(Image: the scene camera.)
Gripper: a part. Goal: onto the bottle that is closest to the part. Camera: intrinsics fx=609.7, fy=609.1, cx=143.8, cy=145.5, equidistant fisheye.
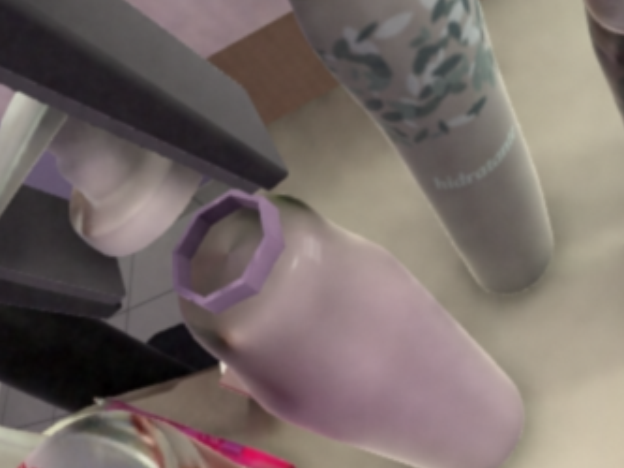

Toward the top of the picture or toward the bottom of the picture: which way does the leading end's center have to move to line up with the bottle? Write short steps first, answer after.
Leading end at x=150, y=182, bottle at x=217, y=244
Gap along the axis ≈ 21.2 mm
Pushed straight on, it lands at x=222, y=237
Its miss has a component of 8.6 px toward the top of the picture
Scale that way ≈ 4.98 px/mm
Offset = 8.6 / 4.98 = 1.7 mm
Final answer: Down
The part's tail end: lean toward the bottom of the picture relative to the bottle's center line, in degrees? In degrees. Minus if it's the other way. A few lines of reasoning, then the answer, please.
Leading end at x=150, y=182
20 mm back along its center line: x=64, y=123
If it were straight, that would be at x=68, y=119
The difference has a component of 5.8 px toward the bottom of the picture
At about 5.97 px/mm, that's 5.8 / 5.97 = 1.0 mm
Its tail end leans asin(1.0 / 20) = 3° that way, so its leading end points toward the top of the picture
Final answer: 3
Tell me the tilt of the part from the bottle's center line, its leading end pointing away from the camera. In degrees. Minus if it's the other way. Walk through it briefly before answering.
If it were straight, the part would be seen about 59° from end-on
It's seen about 61° from end-on
Its tail end leans 61 - 59 = 2° further from the camera, so its leading end points nearer to the camera
Final answer: -2
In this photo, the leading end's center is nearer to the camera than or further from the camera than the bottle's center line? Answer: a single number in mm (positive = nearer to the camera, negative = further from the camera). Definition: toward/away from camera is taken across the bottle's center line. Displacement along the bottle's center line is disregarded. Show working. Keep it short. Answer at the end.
Leading end at x=150, y=182, bottle at x=217, y=244
Gap along the axis ≈ 21.2 mm
Pushed straight on, it lands at x=222, y=237
Its miss has a component of 0.8 px nearer to the camera
Scale that way ≈ 3.12 px/mm
Offset = 0.8 / 3.12 = 0.3 mm
Final answer: 0.3
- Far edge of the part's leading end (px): x=120, y=160
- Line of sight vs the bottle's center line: 51°
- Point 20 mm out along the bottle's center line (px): x=148, y=193
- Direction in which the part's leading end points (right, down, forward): [0.73, 0.52, 0.45]
